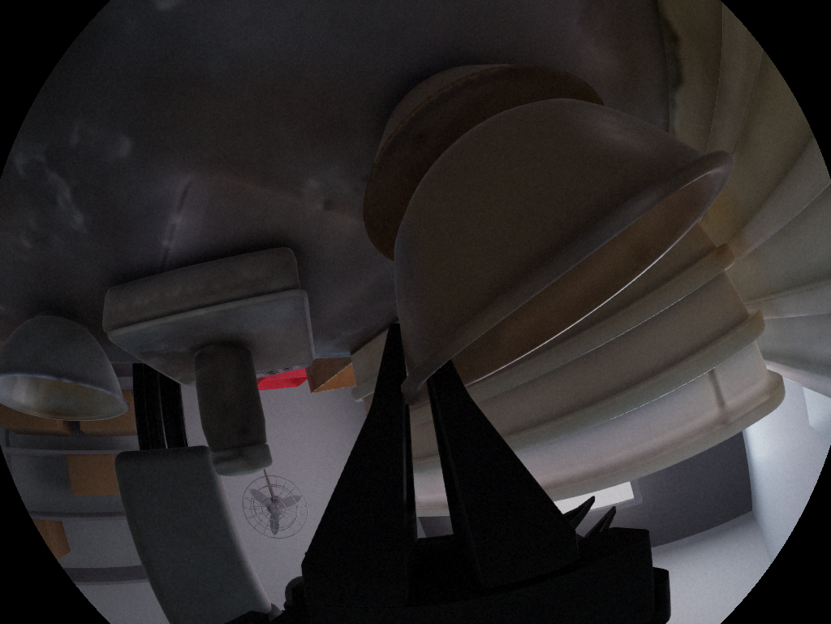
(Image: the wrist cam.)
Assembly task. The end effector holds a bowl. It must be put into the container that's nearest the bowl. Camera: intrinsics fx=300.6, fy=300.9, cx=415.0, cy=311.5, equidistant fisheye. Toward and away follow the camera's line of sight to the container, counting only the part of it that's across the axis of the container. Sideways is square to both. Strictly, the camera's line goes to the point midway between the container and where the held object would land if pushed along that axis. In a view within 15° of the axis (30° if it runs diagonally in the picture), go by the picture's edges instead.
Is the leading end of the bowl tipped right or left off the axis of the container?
Left
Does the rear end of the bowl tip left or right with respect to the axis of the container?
Right
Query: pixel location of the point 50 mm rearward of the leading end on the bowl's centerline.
(574, 292)
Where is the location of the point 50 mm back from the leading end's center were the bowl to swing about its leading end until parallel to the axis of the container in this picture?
(562, 298)
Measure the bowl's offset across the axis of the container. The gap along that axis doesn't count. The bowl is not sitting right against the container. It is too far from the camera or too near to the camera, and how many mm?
Too near to the camera, by 10.4 mm.
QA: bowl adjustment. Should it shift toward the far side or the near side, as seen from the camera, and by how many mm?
Far side, 10.4 mm
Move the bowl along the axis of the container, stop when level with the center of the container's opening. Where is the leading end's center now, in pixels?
(491, 180)
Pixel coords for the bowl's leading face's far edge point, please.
(527, 235)
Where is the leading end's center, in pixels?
(505, 200)
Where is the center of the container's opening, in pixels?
(500, 189)
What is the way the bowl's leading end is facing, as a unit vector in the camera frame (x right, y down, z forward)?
[-0.44, -0.83, 0.35]
